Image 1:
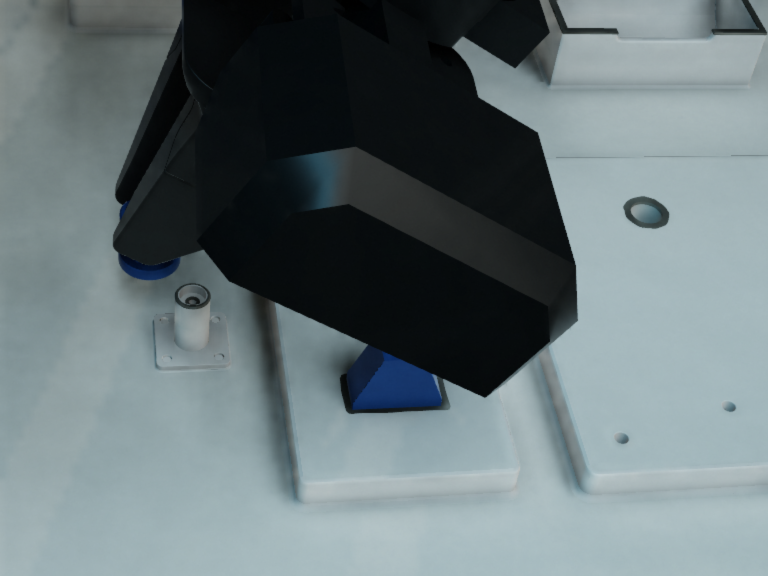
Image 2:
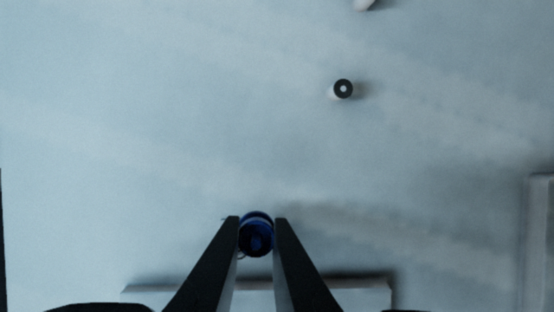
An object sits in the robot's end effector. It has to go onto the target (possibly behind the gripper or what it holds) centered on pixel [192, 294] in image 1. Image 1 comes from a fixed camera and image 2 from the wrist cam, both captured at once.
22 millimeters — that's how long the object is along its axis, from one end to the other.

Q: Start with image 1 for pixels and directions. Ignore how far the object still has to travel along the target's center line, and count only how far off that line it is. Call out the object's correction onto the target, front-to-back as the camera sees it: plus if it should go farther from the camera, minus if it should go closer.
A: -6.6 mm
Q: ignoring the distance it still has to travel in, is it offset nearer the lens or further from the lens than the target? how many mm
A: further from the lens, 6.6 mm
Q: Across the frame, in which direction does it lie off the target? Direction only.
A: left
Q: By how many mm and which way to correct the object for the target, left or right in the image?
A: 10.2 mm right
